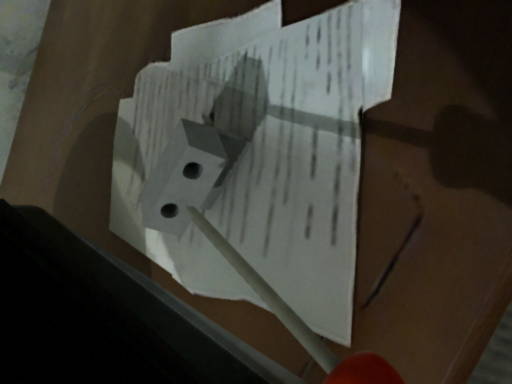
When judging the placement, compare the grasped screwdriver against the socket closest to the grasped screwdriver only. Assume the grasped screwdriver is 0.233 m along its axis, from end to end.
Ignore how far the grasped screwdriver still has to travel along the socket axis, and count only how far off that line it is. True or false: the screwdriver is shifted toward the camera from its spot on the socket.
False
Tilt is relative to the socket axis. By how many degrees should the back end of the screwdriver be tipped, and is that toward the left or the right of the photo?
16°, toward the left.
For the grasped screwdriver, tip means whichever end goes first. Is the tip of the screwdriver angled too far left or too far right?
Too far left
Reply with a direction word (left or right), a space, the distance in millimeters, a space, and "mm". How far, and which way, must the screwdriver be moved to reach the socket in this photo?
right 8 mm
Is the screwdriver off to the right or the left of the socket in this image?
The left
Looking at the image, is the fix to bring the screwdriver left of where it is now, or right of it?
The fix is to bring it right.
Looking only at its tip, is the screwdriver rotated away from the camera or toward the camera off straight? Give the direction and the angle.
Away from the camera, 7°
